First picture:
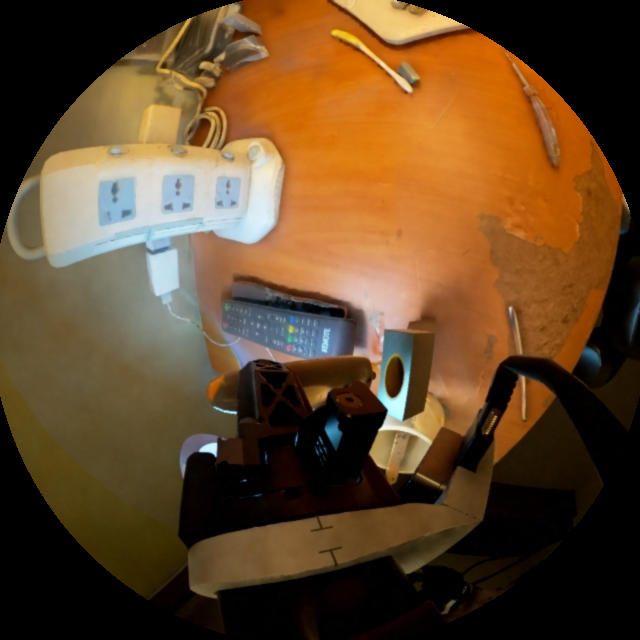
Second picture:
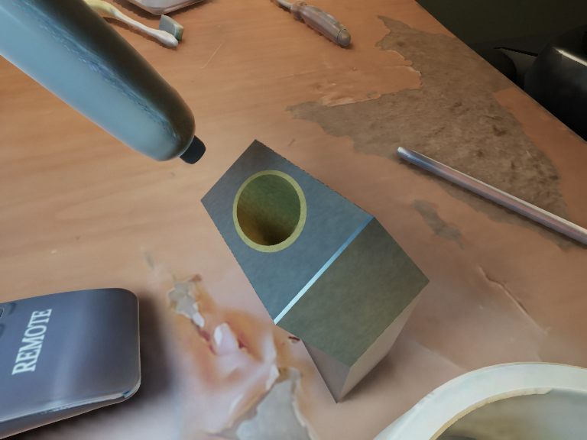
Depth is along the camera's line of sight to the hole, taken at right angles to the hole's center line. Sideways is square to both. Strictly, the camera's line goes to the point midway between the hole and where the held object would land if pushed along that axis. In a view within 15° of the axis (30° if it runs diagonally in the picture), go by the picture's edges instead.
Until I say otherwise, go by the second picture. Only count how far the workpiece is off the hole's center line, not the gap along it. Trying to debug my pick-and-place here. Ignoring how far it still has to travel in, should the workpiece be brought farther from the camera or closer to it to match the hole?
Closer
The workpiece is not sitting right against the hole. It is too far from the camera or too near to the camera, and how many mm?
Too far from the camera, by 5.6 mm.
